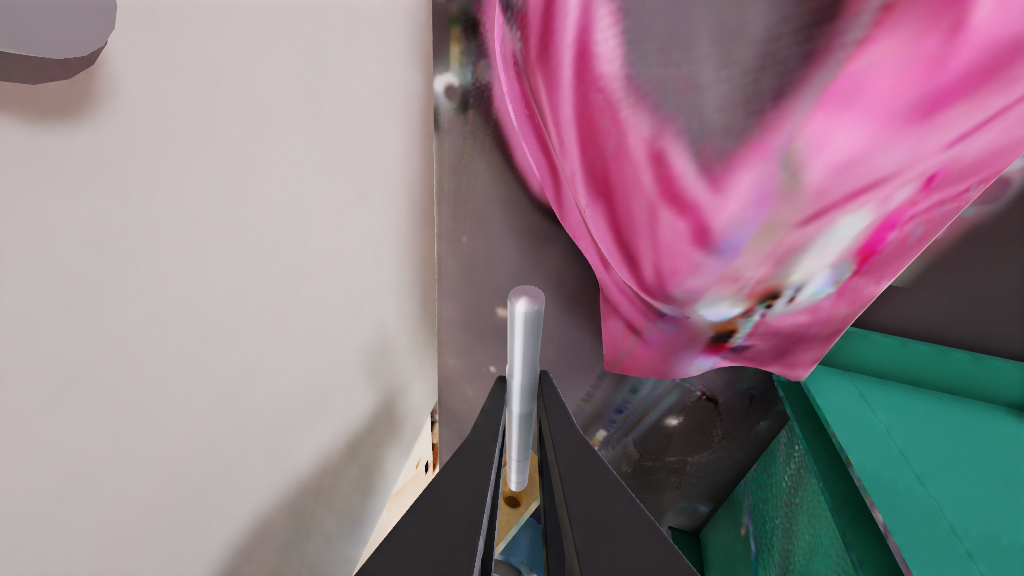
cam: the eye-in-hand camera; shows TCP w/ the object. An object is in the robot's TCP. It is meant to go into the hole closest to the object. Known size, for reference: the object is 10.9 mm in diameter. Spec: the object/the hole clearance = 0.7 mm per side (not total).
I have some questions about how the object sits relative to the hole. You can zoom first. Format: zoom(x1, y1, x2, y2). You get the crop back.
zoom(470, 430, 570, 530)
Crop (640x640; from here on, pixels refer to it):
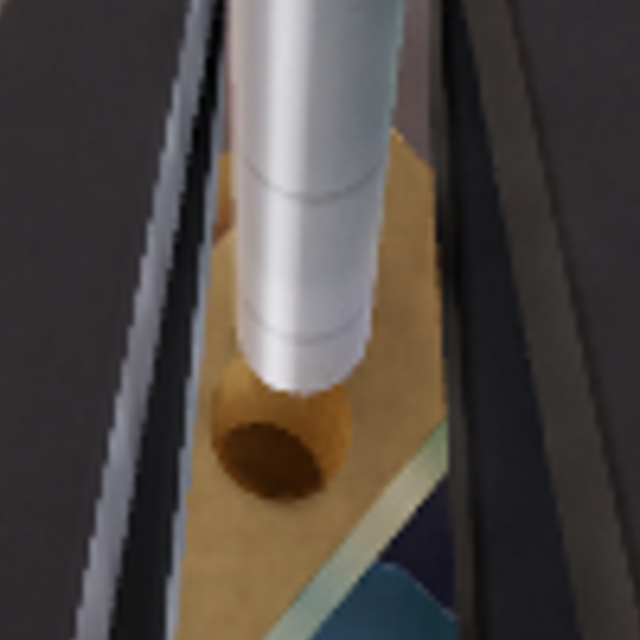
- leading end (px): (302, 322)
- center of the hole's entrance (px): (280, 420)
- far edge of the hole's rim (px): (300, 345)
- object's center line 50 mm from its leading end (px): (315, 63)
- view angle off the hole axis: 16 degrees
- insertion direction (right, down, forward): [-0.08, 0.70, 0.71]
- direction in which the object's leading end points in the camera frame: [-0.01, 0.71, 0.70]
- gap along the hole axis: 15.6 mm
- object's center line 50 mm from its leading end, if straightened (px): (369, 72)
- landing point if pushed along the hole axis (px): (286, 383)

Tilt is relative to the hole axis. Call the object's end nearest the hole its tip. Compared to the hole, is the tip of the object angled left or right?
Right.

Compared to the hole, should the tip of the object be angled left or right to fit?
Left.

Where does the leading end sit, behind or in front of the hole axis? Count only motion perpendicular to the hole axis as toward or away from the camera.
behind
